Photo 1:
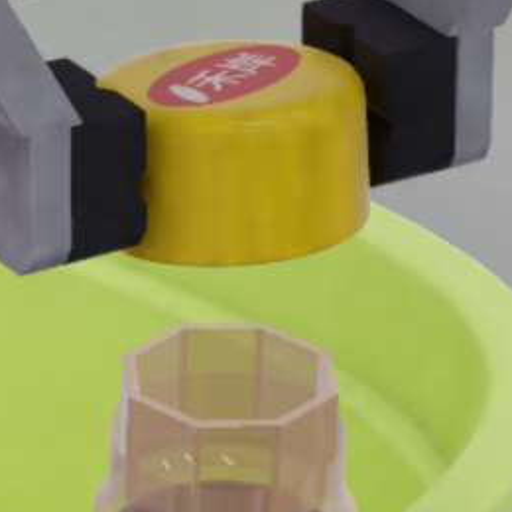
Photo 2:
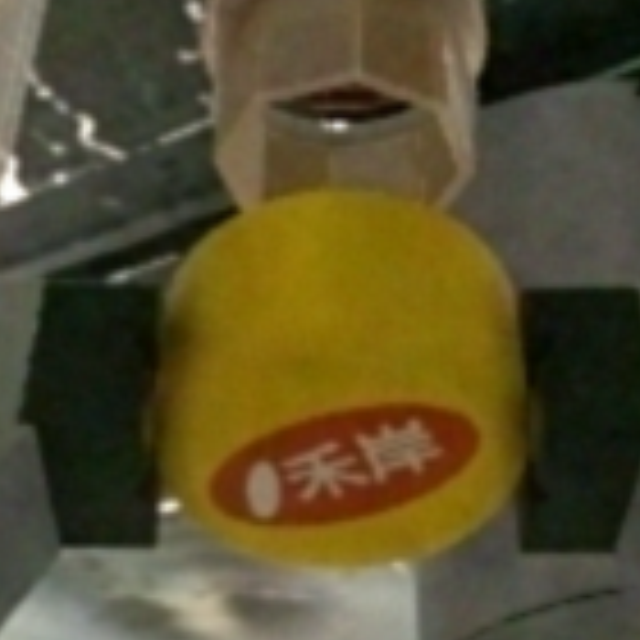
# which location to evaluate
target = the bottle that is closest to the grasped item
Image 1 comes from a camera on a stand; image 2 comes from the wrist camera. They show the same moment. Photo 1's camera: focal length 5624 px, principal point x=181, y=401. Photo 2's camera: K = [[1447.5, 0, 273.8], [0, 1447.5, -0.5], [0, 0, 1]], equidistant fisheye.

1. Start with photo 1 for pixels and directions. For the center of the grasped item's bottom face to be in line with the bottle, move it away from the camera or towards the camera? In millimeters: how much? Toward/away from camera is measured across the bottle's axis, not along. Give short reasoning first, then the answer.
Photo 1: leading end at x=231, y=220, bottle at x=228, y=373
Photo 2: leading end at x=340, y=325, bottle at x=343, y=166
Let g be the gap along the axis, d the offset away from photo 1's camera, and s the offset to the right in photo 1
s ≈ -0.3 mm
In photo 1 it looks 17.1 mm out along the axis: 0.87 g + 0.49 d = 17.1
In photo 2 it looks 14.2 mm out along the axis: 0.72 g - 0.58 d + 0.38 s = 14.2
Solving: g = 19.7 mm, d = -0.2 mm
So: Away, 0.2 mm

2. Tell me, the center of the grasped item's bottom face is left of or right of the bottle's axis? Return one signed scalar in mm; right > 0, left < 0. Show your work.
Leading end at x=231, y=220, bottle at x=228, y=373
Gap along the axis ≈ 19.7 mm
Pushed straight on, it lands at x=225, y=374
Its miss has a component of 2.4 px left
Scale that way ≈ 8.82 px/mm
Offset = 2.4 / 8.82 = 0.3 mm
So: -0.3

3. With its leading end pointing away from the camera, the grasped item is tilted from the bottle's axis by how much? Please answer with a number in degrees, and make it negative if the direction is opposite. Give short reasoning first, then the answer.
If it were straight, the grasped item would be seen about 62° from end-on
It's seen about 70° from end-on
Its back end leans 70 - 62 = 8° away from the camera, so its leading end points towards the camera
So: -8
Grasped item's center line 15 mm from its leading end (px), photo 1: x=224, y=92
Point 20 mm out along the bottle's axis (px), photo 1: x=234, y=217
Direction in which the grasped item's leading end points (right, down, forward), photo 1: [0.05, 0.93, 0.36]
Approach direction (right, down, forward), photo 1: [-0.03, 0.87, 0.50]
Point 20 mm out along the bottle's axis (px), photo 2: x=343, y=328
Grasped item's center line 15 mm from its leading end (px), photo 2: x=341, y=450
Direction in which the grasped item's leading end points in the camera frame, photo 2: [0.03, -0.50, 0.86]
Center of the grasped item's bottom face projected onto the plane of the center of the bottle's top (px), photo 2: x=340, y=165
